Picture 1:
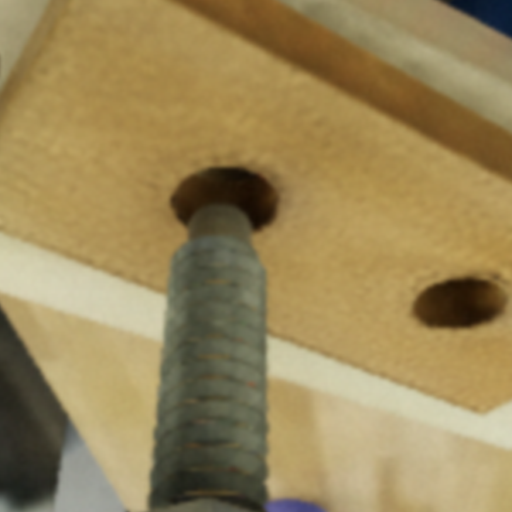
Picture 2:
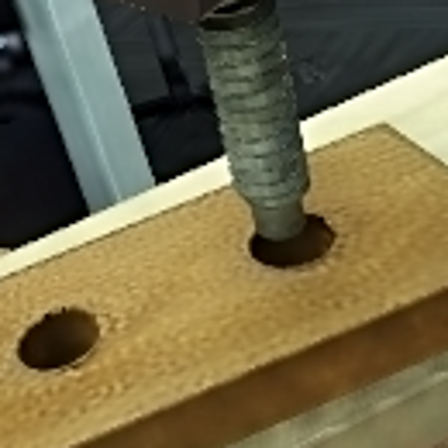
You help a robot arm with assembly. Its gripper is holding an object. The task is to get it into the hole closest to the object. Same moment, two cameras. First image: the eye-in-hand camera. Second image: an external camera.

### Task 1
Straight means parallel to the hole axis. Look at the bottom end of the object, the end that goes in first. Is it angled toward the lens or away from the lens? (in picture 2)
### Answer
away
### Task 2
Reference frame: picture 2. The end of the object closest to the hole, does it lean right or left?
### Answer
It leans left.
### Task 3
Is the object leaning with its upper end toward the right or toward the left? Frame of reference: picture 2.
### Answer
Its upper end is leaning toward the right.
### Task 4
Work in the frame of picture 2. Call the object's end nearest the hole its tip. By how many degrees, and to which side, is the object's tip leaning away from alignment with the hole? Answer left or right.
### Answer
4 degrees, left
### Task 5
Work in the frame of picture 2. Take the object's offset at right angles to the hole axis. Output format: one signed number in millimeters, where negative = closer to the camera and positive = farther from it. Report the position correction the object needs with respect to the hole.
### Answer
-1.7
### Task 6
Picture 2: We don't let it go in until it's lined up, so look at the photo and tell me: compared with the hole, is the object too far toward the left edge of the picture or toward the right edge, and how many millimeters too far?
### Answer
Toward the left edge, 0.9 mm
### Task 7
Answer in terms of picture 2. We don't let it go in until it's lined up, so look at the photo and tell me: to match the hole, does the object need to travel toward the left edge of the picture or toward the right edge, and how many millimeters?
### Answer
Toward the right edge, 0.9 mm
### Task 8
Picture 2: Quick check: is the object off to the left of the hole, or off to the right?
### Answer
It's off to the left.
